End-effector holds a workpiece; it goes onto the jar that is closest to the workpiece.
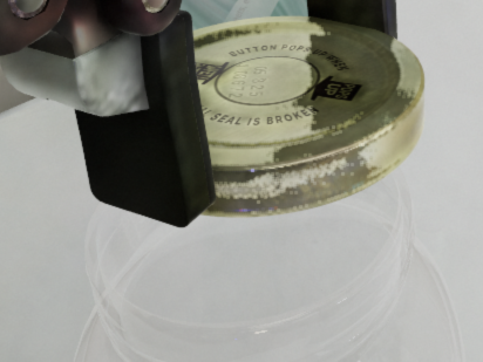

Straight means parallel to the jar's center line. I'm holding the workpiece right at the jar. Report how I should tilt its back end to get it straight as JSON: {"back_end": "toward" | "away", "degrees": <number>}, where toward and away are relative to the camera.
{"back_end": "toward", "degrees": 4}
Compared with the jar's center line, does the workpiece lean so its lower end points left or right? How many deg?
1 degree left
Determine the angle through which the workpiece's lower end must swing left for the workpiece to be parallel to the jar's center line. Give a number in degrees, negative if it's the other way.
-1
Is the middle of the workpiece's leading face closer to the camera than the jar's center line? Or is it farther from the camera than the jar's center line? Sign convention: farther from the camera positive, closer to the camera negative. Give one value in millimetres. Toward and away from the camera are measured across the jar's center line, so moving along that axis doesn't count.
20
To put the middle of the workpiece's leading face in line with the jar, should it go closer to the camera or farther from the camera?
closer
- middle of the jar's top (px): (253, 202)
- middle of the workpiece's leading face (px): (273, 120)
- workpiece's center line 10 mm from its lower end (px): (269, 79)
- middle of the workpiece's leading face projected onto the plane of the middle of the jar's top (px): (274, 135)
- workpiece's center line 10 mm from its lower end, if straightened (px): (268, 80)
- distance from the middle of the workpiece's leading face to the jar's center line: 21 mm
